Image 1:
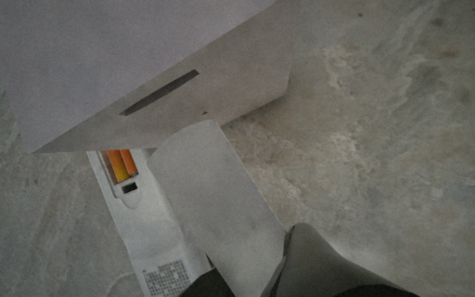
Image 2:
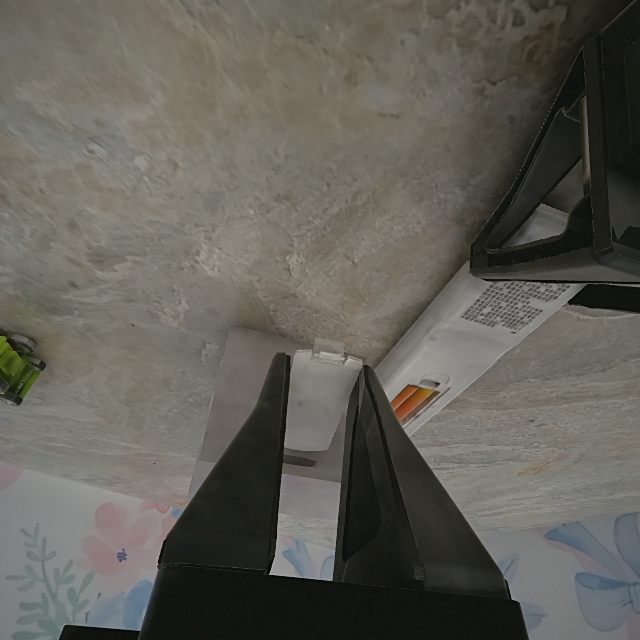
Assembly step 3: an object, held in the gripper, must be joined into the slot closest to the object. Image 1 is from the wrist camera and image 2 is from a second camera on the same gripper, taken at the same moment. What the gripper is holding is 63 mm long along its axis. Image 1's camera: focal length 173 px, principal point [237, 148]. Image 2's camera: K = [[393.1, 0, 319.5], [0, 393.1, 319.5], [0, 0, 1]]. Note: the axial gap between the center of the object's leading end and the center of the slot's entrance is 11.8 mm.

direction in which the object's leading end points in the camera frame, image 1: [-0.54, -0.84, -0.06]
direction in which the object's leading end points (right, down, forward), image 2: [-0.20, 0.74, 0.64]
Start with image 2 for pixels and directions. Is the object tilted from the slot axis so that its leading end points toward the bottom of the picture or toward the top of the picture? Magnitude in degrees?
down, 9°
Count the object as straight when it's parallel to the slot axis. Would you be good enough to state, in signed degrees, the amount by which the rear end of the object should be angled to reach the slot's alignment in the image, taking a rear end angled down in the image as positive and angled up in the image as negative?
+9°
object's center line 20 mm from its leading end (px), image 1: [212, 193]
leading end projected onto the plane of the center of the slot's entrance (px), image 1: [158, 97]
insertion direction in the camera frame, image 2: [-0.33, 0.61, 0.72]
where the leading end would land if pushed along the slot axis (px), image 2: [292, 457]
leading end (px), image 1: [173, 134]
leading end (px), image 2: [300, 447]
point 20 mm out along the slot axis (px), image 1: [184, 161]
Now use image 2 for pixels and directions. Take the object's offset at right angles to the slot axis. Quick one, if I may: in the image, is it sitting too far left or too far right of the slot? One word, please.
right
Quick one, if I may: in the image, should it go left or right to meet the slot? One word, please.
left
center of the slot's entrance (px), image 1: [157, 94]
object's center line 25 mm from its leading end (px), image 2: [310, 415]
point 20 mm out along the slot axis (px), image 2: [303, 443]
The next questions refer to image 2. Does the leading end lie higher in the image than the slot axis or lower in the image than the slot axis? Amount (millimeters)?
higher, 1.4 mm
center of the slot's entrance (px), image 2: [290, 459]
